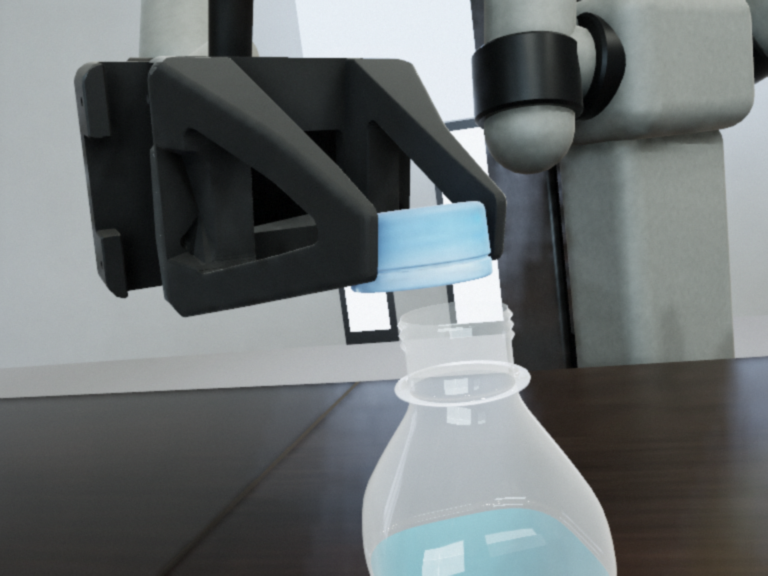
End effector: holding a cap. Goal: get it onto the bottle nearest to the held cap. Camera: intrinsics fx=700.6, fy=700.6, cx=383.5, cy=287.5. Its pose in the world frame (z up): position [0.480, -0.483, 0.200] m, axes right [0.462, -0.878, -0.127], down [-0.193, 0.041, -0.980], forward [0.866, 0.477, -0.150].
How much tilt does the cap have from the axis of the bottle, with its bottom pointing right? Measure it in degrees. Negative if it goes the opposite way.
0

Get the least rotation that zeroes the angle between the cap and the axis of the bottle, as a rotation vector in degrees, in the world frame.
[2, -3, 0]

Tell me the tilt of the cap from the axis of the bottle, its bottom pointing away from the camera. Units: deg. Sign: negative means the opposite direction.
-4

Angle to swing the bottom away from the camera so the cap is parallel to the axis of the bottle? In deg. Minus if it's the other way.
4

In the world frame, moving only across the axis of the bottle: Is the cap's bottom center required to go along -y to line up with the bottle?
yes

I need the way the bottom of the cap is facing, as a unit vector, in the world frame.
[-0.06, -0.03, -1.00]

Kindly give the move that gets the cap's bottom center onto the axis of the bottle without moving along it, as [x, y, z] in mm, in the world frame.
[13.5, -0.7, 0.0]

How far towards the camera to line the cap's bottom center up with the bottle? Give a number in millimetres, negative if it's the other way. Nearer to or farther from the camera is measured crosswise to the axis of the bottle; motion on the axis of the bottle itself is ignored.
-12.0

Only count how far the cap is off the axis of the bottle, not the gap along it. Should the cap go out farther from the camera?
Yes

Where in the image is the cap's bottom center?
(421, 282)

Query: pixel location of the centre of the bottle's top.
(453, 314)

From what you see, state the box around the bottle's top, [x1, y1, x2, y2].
[397, 302, 512, 328]

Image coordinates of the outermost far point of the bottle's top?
(451, 304)

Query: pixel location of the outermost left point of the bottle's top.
(396, 321)

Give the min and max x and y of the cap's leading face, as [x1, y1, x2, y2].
[351, 272, 493, 293]

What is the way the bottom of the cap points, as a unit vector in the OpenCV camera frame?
[0.13, 0.99, 0.09]

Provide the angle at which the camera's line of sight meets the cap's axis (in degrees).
85

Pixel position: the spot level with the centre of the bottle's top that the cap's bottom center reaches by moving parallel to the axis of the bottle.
(427, 328)

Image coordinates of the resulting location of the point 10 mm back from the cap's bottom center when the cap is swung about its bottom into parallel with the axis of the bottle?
(416, 236)

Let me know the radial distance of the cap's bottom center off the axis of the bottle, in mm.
13.5

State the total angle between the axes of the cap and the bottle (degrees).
4
